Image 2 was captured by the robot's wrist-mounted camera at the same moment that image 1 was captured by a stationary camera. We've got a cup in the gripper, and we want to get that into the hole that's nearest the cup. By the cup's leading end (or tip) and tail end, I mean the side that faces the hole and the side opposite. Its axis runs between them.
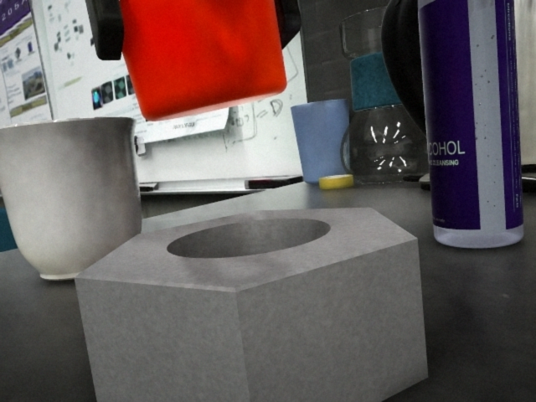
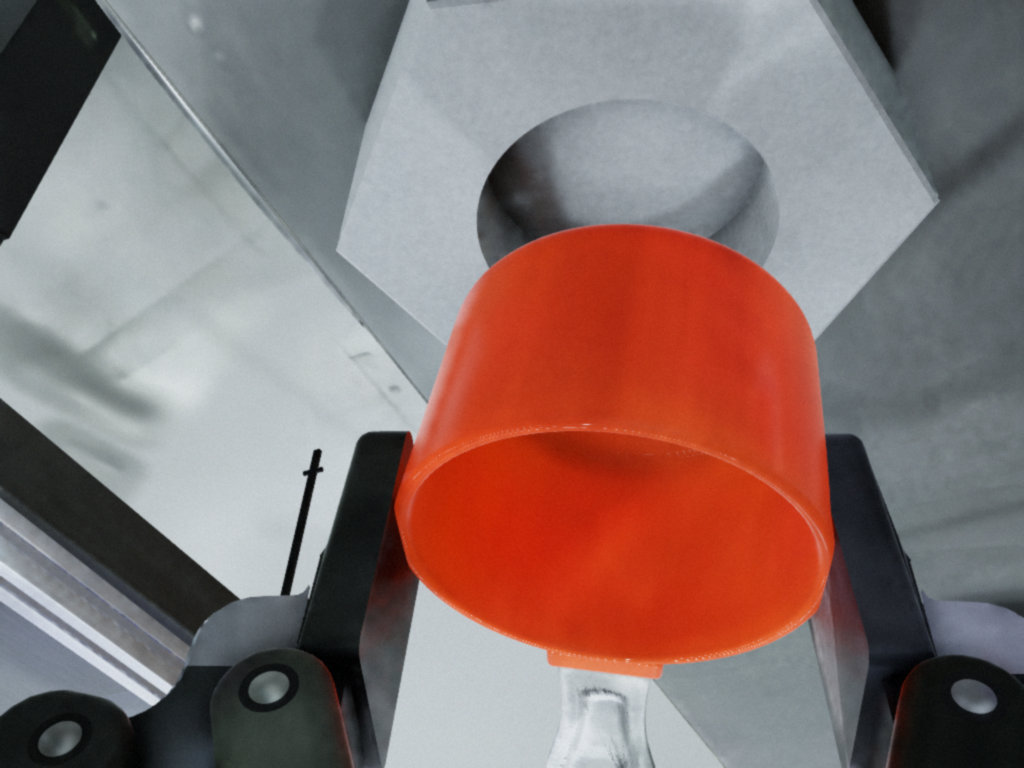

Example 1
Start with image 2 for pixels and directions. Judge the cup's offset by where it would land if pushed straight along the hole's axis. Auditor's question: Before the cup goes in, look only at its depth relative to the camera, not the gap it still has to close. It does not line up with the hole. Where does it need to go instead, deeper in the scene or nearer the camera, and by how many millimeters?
Deeper in the scene, 13.9 mm
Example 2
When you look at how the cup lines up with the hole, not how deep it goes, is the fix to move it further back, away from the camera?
Yes
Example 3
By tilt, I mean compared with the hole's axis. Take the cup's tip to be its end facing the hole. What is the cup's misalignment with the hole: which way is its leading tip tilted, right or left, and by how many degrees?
Right, 7 degrees
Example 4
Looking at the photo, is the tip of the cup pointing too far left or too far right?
It's pointing too far right.
